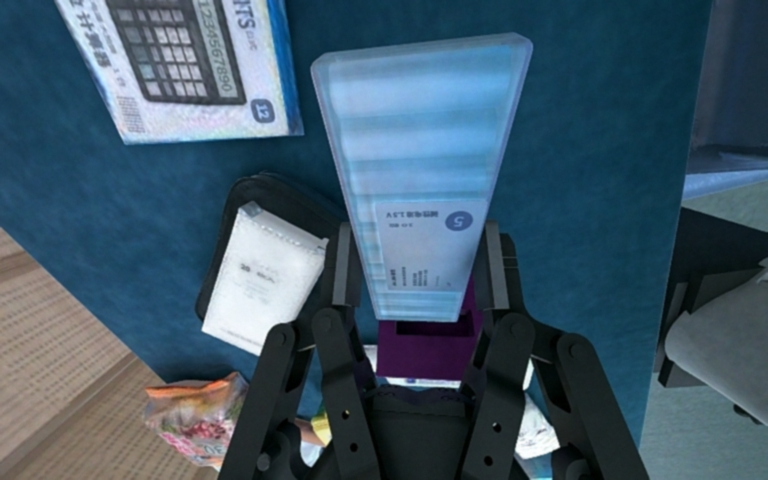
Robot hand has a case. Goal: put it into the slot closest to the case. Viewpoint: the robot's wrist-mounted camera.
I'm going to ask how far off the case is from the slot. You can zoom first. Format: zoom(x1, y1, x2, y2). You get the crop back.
zoom(140, 0, 590, 450)
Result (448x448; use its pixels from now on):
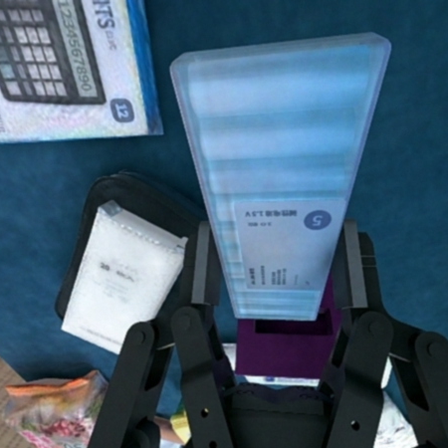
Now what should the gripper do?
Swing the case's tail end 13 degrees down in the image, pivoting on its leading end. Shift the case 14 mm right and 3 mm down in the image. Then slide it straight in.
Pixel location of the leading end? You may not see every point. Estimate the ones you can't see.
(274, 309)
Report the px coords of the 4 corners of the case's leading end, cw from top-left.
(237, 298), (313, 300), (315, 321), (235, 318)
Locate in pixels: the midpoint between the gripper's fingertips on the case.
(274, 232)
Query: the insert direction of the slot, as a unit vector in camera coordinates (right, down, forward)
[0.09, 0.50, 0.86]
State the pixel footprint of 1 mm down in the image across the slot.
1.4
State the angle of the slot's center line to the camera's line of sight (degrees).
13 degrees
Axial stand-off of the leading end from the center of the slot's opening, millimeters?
Can't tell exactly when looking along the axis: probably 16 to 36 mm. A look from the side would settle it.
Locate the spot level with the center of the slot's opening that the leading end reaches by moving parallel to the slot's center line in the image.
(273, 316)
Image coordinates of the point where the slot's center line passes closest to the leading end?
(295, 314)
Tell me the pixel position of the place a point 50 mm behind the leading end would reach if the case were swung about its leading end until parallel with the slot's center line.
(277, 285)
